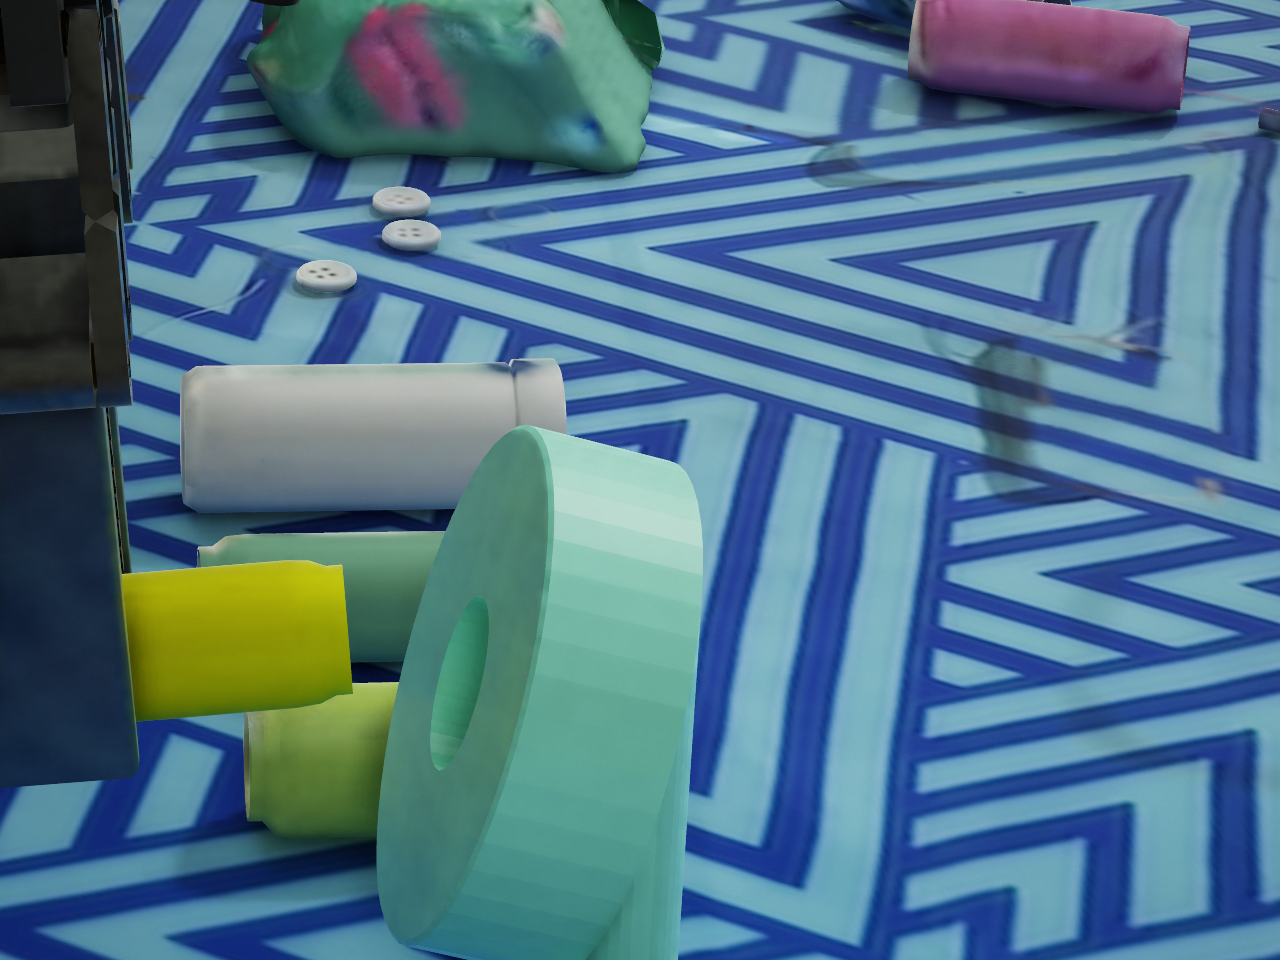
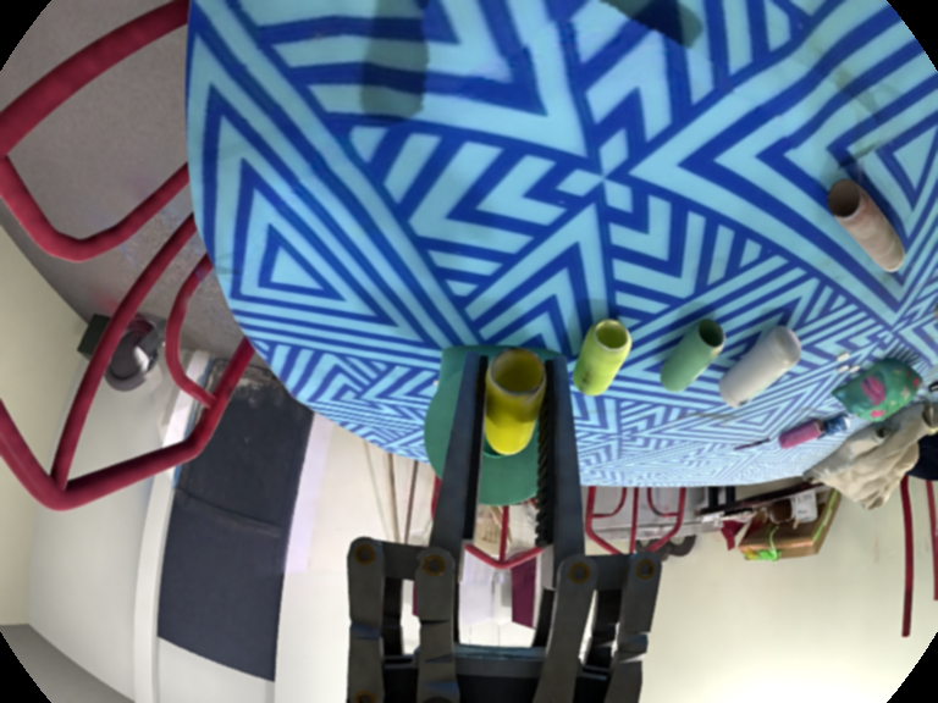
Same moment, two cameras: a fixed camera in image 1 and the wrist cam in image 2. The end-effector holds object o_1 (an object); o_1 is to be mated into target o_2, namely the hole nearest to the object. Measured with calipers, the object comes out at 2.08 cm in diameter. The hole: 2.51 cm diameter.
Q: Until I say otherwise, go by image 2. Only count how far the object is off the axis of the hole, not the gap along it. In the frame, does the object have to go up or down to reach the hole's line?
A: It has to go up in the frame.
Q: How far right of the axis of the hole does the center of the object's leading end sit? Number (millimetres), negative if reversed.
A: 5.6
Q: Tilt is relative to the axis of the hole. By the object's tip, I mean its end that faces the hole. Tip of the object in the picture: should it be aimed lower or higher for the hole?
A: higher
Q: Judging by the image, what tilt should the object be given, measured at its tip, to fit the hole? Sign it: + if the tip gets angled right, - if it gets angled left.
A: 3°
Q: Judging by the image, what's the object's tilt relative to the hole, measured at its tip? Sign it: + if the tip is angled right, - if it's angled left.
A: -3°
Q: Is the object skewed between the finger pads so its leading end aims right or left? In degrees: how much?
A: 0°
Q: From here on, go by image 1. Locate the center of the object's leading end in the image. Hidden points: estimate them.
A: (347, 629)
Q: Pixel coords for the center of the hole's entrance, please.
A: (459, 682)
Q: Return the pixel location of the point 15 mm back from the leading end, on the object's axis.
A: (240, 638)
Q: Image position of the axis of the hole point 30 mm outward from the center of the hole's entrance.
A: (254, 634)
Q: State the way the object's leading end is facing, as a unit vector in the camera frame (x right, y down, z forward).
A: [0.99, -0.08, 0.07]
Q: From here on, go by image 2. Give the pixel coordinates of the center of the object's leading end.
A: (507, 435)
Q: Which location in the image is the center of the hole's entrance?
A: (496, 432)
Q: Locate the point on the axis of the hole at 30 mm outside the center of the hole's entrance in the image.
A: (494, 432)
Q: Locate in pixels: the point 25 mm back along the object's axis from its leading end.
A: (511, 412)
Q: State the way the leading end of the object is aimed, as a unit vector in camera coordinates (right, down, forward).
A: [0.04, 0.56, 0.82]
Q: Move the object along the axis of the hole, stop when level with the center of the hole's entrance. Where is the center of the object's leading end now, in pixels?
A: (507, 435)
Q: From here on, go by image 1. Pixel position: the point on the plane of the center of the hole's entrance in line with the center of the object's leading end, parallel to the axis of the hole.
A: (457, 655)
